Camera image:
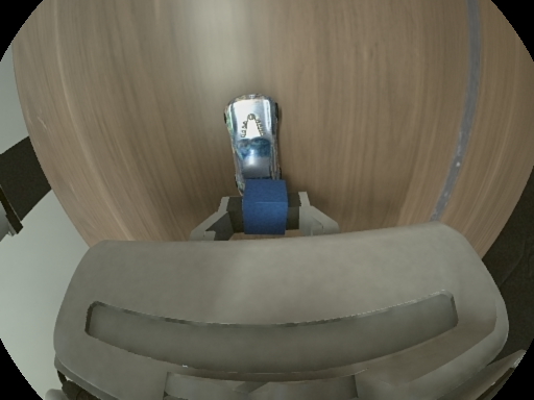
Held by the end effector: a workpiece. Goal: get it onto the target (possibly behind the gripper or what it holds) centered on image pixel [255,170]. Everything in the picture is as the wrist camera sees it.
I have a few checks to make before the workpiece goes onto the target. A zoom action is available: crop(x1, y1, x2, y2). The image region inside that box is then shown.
crop(220, 140, 330, 250)
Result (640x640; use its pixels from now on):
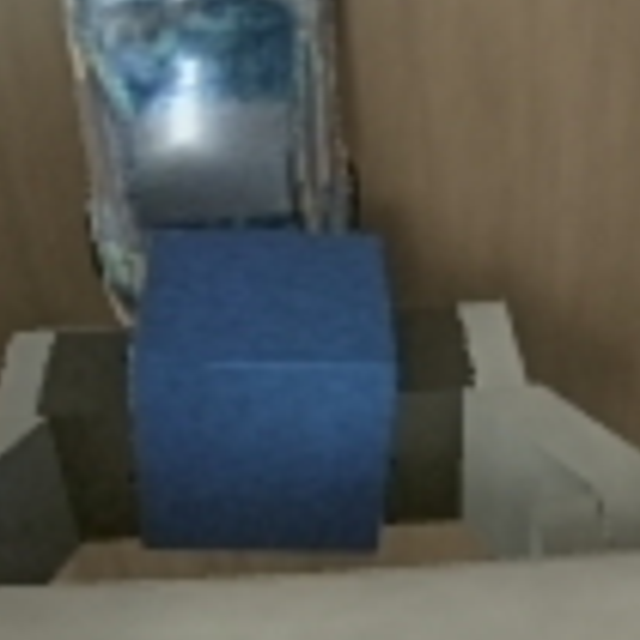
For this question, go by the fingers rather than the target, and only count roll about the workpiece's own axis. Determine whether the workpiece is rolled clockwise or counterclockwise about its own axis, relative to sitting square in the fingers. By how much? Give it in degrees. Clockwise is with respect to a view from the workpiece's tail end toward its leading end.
6 degrees clockwise
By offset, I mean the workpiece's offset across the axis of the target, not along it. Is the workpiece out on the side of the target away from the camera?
Yes
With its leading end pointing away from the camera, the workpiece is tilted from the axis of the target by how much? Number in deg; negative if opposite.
0
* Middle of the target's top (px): (209, 181)
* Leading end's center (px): (263, 322)
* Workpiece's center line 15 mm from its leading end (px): (262, 404)
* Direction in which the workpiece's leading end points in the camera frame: [0.00, -0.59, 0.81]
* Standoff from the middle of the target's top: 3.0 mm
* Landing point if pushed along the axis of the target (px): (263, 308)
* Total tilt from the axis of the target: 0 degrees
